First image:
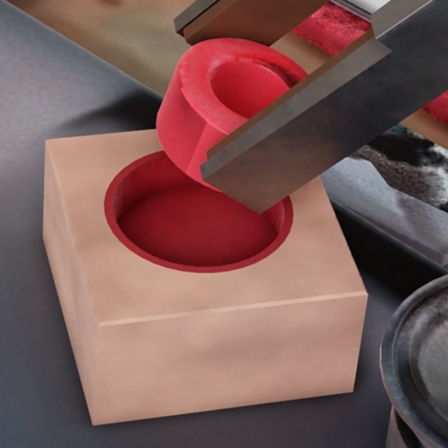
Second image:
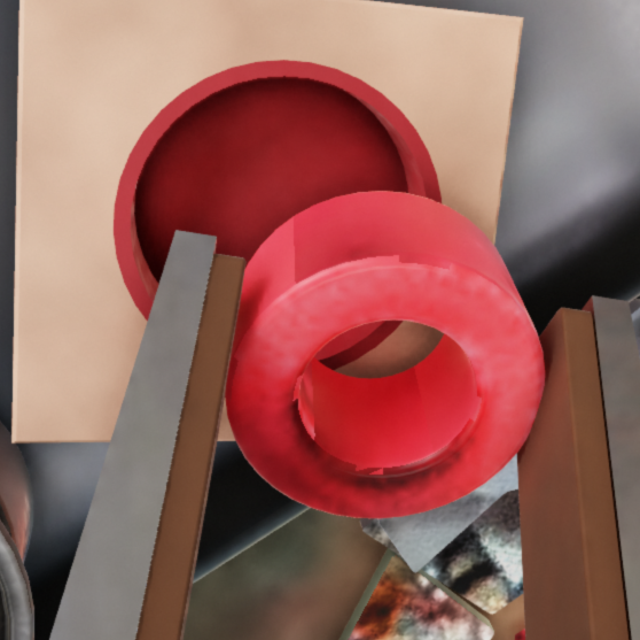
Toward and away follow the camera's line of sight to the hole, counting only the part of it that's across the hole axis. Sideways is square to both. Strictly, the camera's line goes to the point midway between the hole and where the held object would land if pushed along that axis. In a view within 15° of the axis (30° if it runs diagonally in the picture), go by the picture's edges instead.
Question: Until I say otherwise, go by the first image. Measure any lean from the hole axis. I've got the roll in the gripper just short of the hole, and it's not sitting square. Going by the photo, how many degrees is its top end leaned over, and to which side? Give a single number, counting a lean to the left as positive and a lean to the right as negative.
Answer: -14°
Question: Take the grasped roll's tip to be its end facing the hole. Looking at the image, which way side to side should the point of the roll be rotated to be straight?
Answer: Right
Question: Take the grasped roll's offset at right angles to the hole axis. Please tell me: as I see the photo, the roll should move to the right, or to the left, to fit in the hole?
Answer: To the left
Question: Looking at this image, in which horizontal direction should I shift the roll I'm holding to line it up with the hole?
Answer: To the left.
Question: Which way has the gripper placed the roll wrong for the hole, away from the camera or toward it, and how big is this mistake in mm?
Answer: Away from the camera, 11.6 mm.
